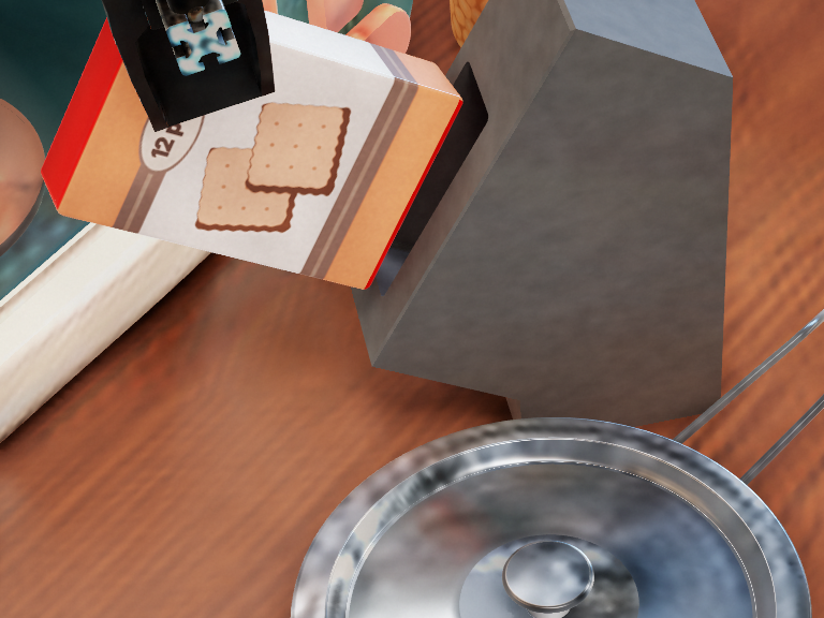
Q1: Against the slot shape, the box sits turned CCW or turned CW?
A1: CCW

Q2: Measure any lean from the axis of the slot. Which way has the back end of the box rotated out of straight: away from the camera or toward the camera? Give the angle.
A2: Toward the camera, 4.8°

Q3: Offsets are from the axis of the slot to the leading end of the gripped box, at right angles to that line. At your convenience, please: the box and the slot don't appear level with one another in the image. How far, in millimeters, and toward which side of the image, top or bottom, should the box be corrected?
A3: Toward the top, 1 mm

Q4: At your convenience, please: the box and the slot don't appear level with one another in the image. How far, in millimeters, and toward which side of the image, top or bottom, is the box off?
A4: Toward the bottom, 1 mm

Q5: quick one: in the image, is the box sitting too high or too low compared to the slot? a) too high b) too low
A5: b

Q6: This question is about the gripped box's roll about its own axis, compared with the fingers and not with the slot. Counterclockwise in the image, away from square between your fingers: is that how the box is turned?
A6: Yes
